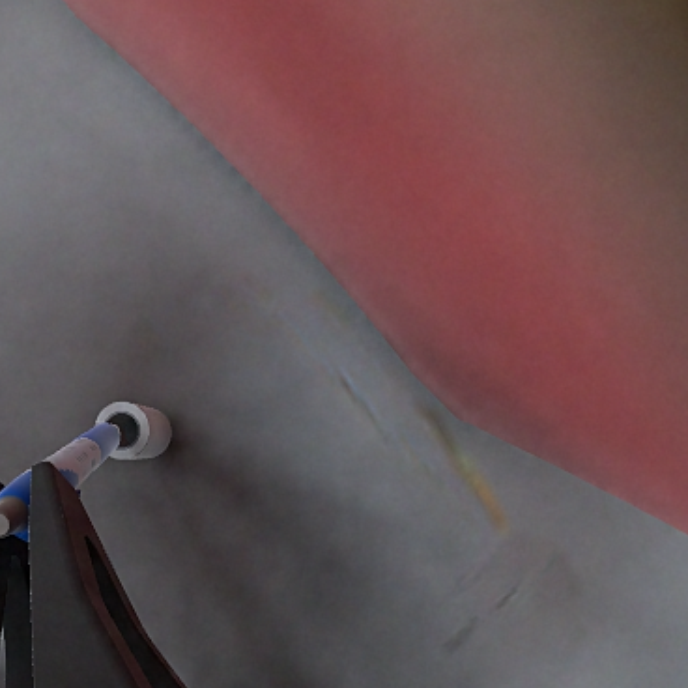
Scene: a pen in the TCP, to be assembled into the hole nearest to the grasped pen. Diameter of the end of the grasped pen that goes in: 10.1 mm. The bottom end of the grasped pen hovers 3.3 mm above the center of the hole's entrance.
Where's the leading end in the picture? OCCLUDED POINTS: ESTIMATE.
(113, 430)

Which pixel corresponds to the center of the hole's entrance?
(121, 430)

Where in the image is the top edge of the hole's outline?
(123, 413)

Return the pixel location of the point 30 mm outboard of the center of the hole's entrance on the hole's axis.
(96, 427)

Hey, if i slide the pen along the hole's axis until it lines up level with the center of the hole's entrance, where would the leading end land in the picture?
(116, 431)

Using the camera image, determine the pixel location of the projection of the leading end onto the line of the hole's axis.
(118, 430)

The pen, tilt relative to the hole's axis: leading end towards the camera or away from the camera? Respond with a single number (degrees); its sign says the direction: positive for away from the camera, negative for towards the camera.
10

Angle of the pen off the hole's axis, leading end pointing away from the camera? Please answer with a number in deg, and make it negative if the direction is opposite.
10

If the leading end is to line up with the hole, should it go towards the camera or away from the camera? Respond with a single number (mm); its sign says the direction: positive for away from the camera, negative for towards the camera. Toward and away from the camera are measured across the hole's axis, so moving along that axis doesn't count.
-1.9

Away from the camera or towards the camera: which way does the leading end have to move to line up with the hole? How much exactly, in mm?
towards, 1.9 mm
